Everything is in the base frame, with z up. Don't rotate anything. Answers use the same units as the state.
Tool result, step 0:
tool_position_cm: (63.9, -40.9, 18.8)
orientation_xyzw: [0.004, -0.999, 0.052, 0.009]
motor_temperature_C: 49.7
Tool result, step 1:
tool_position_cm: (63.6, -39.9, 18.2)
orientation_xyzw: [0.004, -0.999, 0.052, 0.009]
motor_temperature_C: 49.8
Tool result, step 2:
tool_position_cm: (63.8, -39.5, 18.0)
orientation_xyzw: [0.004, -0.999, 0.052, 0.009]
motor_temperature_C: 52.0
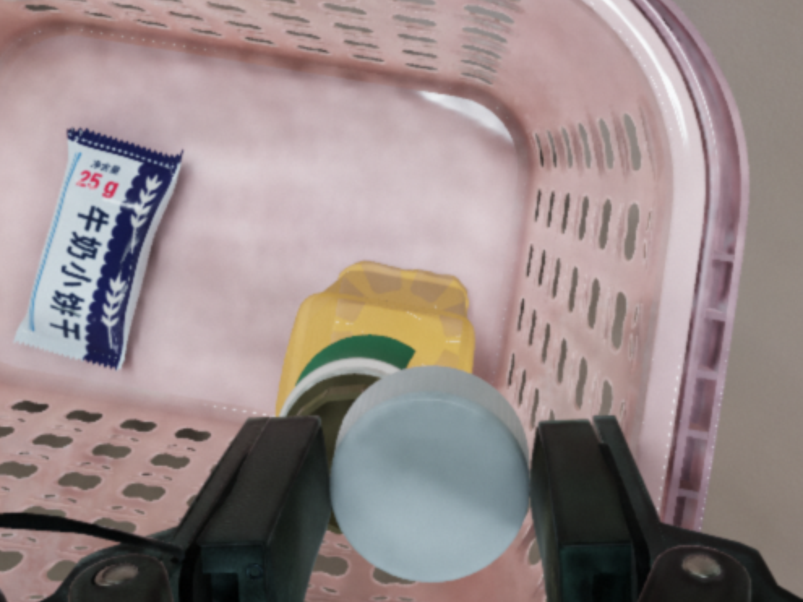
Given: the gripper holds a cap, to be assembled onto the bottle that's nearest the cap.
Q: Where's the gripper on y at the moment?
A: -39.5
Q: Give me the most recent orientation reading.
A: [0.004, -0.999, 0.052, 0.009]
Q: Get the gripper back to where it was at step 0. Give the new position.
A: (63.9, -40.9, 18.8)
